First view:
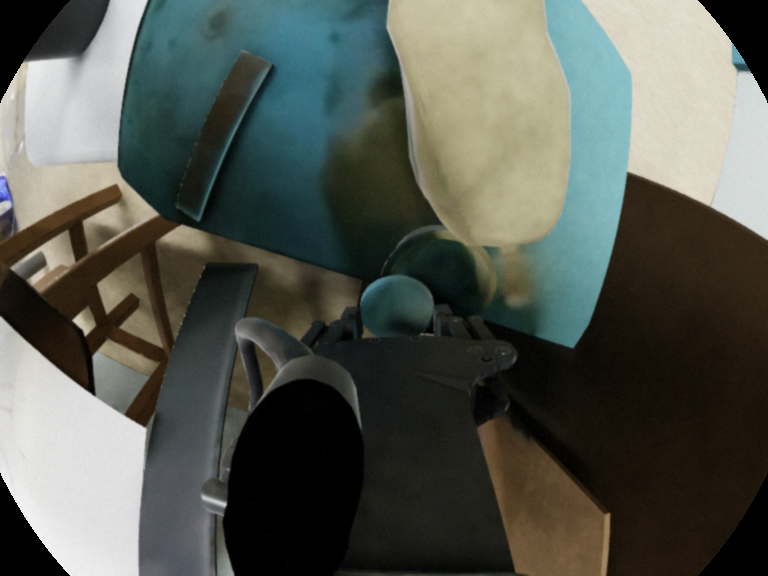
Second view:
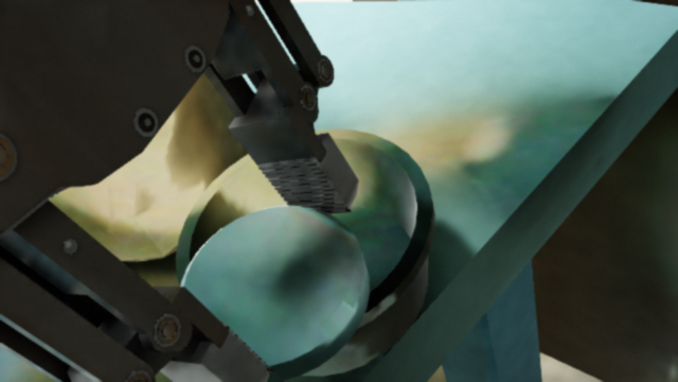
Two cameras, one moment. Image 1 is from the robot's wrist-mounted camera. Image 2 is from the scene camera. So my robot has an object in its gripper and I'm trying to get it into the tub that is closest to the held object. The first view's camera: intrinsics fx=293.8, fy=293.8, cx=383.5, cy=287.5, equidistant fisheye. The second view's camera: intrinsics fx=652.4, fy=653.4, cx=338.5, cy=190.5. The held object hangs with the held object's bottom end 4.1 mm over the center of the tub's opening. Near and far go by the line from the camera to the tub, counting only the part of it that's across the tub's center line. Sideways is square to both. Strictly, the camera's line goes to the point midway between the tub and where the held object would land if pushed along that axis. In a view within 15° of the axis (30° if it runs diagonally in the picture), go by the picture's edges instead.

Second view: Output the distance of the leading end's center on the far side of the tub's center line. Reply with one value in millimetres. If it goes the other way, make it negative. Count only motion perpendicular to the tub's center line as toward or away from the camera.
-23
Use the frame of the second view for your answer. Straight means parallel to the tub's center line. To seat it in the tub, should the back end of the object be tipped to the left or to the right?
left
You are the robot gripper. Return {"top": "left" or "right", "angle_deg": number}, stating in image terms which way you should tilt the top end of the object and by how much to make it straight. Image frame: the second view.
{"top": "left", "angle_deg": 3}
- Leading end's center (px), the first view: (397, 304)
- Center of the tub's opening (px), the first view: (439, 288)
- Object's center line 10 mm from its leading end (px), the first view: (397, 314)
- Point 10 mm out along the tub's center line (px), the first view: (441, 297)
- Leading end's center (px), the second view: (280, 300)
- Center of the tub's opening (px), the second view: (299, 222)
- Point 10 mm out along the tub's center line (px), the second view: (288, 198)
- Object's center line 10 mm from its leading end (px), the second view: (268, 276)
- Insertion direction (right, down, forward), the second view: [0.26, 0.66, 0.71]
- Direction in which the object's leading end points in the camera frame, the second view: [0.21, 0.66, 0.72]
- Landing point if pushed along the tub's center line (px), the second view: (285, 309)
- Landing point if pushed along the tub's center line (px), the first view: (397, 300)
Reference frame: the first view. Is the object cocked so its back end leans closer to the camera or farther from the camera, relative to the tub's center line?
Farther
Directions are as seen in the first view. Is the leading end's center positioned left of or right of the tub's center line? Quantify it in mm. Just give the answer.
26 mm left
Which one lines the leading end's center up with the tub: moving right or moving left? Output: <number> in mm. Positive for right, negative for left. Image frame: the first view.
26
